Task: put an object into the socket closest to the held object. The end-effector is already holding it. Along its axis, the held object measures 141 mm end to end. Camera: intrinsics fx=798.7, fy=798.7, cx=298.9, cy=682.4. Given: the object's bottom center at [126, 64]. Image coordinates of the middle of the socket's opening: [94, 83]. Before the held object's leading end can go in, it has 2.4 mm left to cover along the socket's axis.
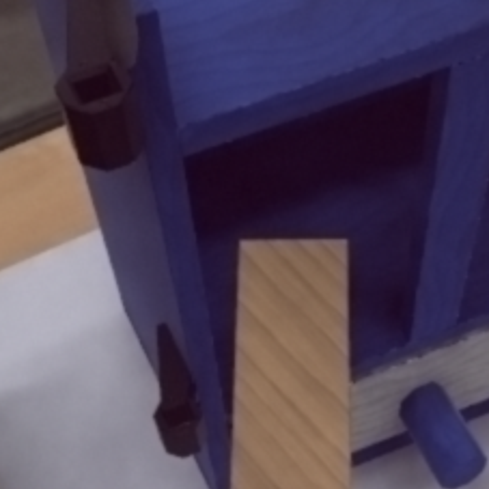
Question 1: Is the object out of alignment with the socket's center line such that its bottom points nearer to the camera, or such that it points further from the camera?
nearer
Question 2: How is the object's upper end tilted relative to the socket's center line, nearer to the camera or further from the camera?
further
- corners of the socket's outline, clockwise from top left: [68, 76], [107, 64], [120, 90], [81, 102]
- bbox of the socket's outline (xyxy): [68, 64, 120, 102]
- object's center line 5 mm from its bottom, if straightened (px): [120, 35]
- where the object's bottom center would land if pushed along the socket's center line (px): [129, 78]
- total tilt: 8°
